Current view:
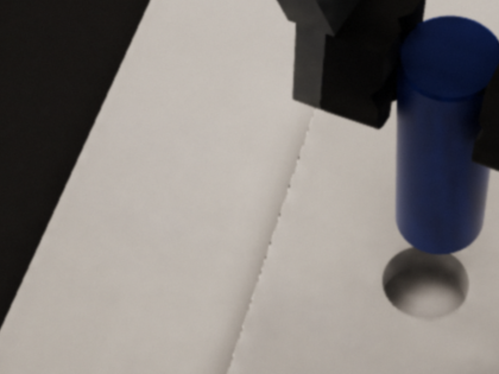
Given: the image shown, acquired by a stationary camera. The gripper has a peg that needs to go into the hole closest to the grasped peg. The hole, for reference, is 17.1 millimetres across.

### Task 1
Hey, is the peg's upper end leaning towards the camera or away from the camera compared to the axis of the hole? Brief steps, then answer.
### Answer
If it were straight, the peg would be seen about 36° from end-on
It's seen about 30° from end-on
Its upper end leans 36 - 30 = 6° towards the camera, so its bottom points away from the camera
Final answer: Towards
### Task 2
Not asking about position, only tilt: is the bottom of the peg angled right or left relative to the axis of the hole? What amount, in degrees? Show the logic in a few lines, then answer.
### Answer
Bottom at (439, 216)
30 mm back along its center line: (446, 125)
If it were straight, that would be at (454, 109)
The difference has a component of 6.0 px left
At about 6.12 px/mm, that's 6.0 / 6.12 = 1.0 mm
Its upper end leans asin(1.0 / 30) = 2° that way, so its bottom points right
Final answer: Right, 2°
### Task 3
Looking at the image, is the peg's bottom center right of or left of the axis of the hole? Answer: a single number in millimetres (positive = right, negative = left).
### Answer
+0.9
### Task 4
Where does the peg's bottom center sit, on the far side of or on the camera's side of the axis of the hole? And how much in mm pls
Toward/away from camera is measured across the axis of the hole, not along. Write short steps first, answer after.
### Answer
Bottom at (439, 216), hole at (426, 281)
Gap along the axis ≈ 27.3 mm
Pushed straight in, it lands at (428, 297)
Its miss has a component of 15.6 px towards the camera
Scale that way ≈ 4.2 px/mm
Offset = 15.6 / 4.2 = 3.7 mm
Final answer: Camera's side, 3.7 mm
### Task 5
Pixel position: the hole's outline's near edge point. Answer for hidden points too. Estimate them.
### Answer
(421, 318)
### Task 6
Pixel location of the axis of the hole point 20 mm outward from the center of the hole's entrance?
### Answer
(433, 223)
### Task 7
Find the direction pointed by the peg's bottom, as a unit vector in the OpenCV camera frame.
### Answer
[0.01, 0.49, 0.87]
